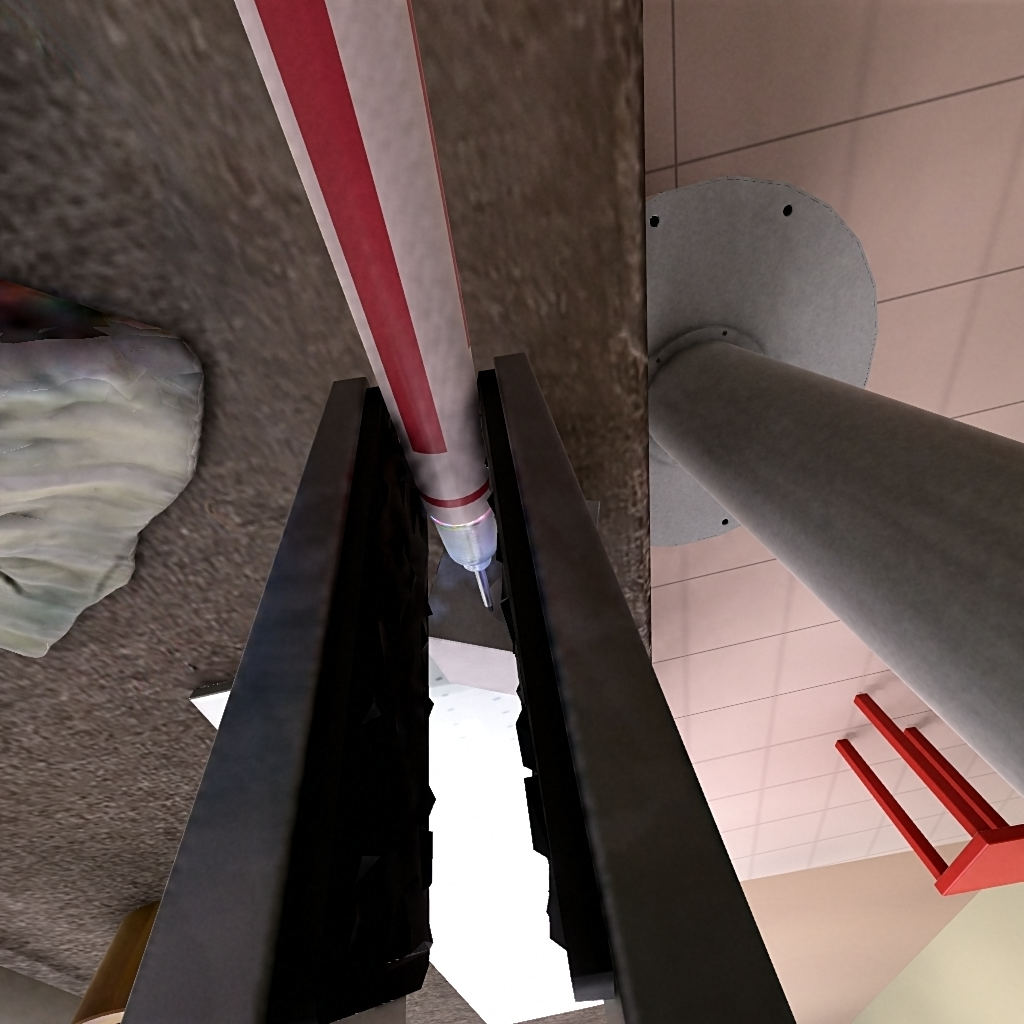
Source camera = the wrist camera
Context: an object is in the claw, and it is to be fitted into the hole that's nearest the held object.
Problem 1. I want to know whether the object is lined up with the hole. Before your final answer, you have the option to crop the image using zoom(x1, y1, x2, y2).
zoom(400, 490, 600, 690)
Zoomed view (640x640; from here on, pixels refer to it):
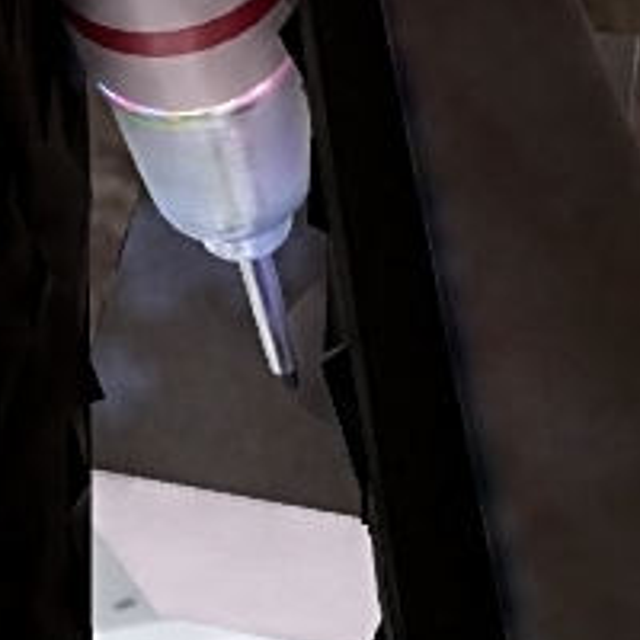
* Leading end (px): (290, 385)
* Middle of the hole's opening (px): (368, 347)
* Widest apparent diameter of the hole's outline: 177 px
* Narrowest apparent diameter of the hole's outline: 166 px
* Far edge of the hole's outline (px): (354, 267)
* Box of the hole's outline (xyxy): [280, 266, 457, 433]
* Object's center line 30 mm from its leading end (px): (214, 105)
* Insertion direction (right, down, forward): [0.05, 0.54, 0.84]
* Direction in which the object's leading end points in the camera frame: [0.09, 0.63, 0.77]

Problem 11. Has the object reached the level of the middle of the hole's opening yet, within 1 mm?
No
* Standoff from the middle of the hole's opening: 5.4 mm
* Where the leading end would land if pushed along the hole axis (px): (296, 413)

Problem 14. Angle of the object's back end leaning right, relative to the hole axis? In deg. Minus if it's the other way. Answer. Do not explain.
-1

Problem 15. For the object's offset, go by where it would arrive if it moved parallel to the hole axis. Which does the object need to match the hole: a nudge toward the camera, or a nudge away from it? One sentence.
It needs a nudge away from the camera.

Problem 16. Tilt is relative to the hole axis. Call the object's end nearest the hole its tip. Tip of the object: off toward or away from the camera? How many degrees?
Toward, 6°

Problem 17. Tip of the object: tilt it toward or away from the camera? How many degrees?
Away, 6°
